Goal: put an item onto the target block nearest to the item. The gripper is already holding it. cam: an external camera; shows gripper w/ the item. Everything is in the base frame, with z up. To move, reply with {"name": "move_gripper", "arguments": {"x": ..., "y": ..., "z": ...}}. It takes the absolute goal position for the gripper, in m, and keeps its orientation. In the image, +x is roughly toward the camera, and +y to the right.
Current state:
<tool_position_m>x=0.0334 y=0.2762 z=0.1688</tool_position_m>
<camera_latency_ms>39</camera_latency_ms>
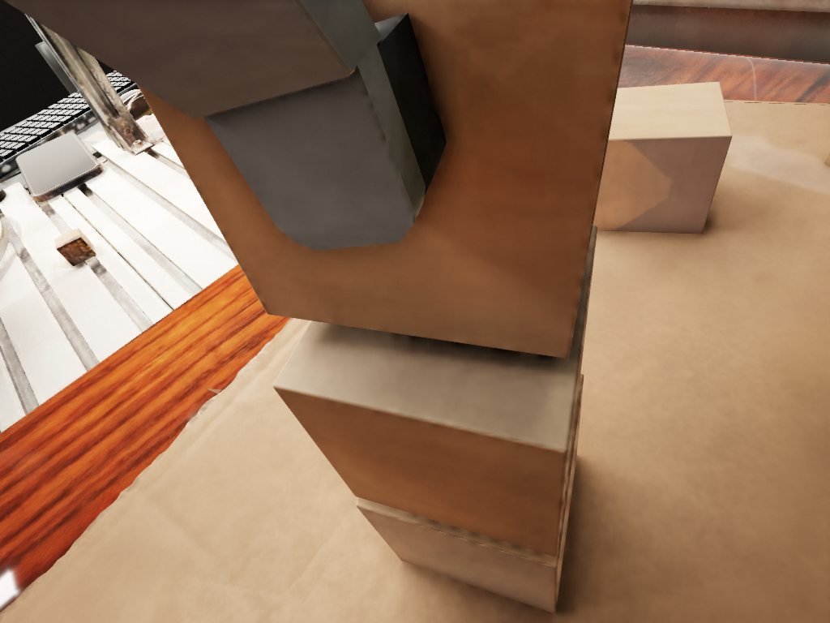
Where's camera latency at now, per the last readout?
39 ms

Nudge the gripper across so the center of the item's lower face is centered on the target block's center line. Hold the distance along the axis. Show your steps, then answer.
Now at x=0.0334 y=0.2762 z=0.1688
Move by x=0.0131 y=-0.0024 z=0.0000
x: 0.0334 + 0.0131 = 0.0465
y: 0.2762 - 0.0024 = 0.2738
z: 0.1688 + 0.0000 = 0.1688
=> {"name": "move_gripper", "arguments": {"x": 0.0465, "y": 0.2738, "z": 0.1688}}

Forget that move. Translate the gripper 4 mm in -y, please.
{"name": "move_gripper", "arguments": {"x": 0.0334, "y": 0.2722, "z": 0.1688}}
